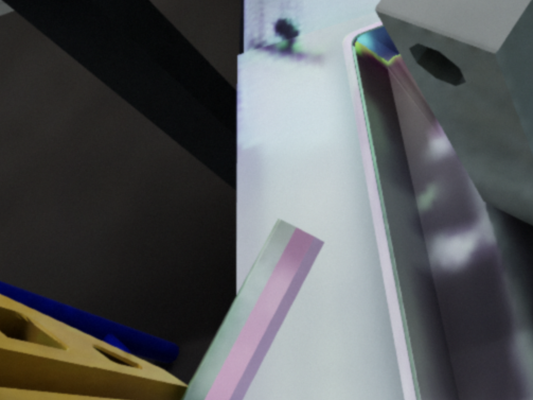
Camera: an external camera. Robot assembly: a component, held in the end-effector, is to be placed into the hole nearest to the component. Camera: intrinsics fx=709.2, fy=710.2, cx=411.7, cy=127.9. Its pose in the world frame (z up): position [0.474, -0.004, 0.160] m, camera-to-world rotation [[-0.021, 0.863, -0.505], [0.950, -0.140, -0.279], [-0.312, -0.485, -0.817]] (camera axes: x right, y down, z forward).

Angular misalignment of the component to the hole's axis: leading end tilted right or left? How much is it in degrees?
6.9° left
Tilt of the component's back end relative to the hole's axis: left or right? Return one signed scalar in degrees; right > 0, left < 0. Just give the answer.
6.9
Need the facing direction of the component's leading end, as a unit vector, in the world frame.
[-0.87, 0.48, 0.11]
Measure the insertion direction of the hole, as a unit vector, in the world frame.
[-0.84, 0.55, 0.00]
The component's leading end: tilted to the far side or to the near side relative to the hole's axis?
Near side
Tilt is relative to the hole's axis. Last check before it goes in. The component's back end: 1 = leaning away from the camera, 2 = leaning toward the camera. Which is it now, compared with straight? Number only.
1
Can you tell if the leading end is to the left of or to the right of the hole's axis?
Left
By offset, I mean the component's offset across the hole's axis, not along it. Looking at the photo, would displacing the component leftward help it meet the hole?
No
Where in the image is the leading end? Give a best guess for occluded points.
[301, 230]
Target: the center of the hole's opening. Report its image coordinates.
[437, 65]
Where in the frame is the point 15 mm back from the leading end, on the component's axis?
[252, 322]
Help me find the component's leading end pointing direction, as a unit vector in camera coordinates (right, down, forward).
[0.44, -0.87, 0.22]
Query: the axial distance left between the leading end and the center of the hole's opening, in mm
35
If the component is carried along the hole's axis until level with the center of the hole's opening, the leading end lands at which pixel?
[423, 53]
